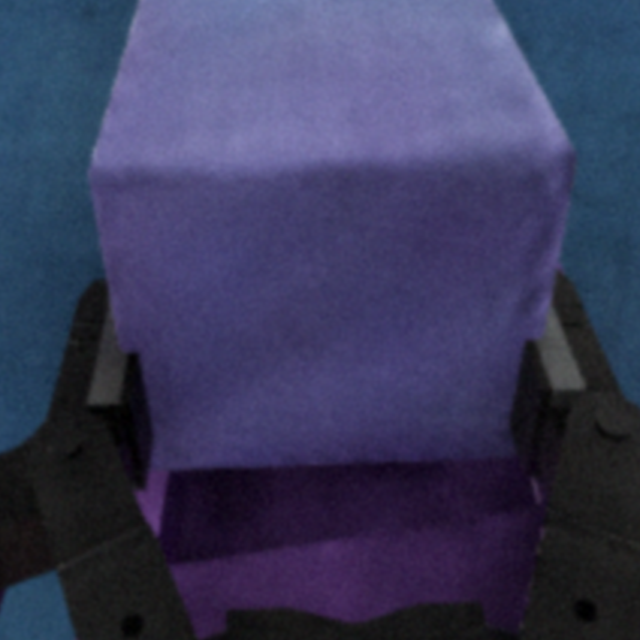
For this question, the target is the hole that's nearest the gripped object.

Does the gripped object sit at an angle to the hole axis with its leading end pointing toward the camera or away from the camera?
Away
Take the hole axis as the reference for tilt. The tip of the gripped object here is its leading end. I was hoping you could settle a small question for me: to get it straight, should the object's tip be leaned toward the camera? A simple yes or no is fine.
Yes
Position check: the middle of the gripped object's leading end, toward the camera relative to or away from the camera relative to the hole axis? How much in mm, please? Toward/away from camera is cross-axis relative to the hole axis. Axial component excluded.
Away, 5.0 mm
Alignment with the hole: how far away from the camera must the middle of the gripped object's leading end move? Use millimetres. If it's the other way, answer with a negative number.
-5.0
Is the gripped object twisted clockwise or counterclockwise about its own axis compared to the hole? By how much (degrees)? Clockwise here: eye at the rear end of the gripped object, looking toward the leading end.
Counterclockwise, 1.3°
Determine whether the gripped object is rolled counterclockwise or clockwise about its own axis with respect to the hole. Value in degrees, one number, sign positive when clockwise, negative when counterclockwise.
-1.3
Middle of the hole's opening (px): (332, 380)
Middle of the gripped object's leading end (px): (318, 318)
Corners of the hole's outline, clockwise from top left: (196, 297), (465, 241), (542, 507), (152, 568)
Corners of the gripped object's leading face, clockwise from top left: (176, 216), (445, 207), (519, 463), (139, 474)
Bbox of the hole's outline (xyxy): [152, 241, 542, 568]
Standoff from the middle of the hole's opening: 13.5 mm
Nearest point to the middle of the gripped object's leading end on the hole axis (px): (317, 335)
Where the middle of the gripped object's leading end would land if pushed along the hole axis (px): (333, 362)
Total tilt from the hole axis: 15.0°
